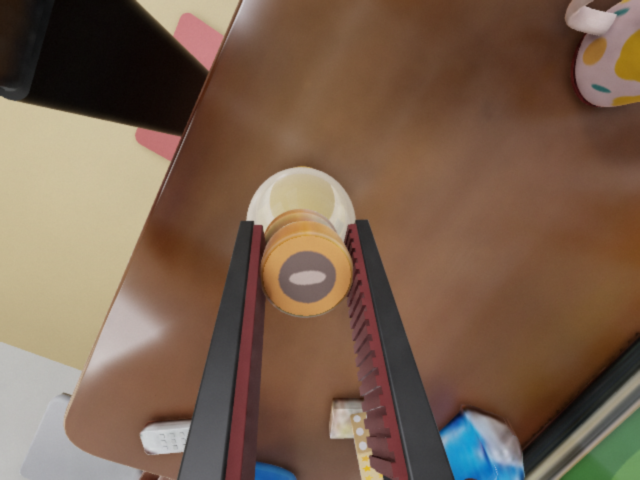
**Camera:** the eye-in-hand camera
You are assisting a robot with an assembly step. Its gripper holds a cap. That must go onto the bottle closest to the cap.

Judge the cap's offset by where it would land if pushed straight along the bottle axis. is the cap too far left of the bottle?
no

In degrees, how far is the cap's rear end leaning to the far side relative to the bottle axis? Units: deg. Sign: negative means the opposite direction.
1

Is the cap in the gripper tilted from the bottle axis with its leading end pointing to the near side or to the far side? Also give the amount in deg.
1° to the near side
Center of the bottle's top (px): (301, 251)
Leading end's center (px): (305, 262)
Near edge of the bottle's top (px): (300, 212)
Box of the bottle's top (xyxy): [262, 213, 339, 285]
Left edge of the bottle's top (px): (262, 251)
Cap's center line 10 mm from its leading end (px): (307, 273)
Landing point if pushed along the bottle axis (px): (305, 250)
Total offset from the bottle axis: 1.9 mm
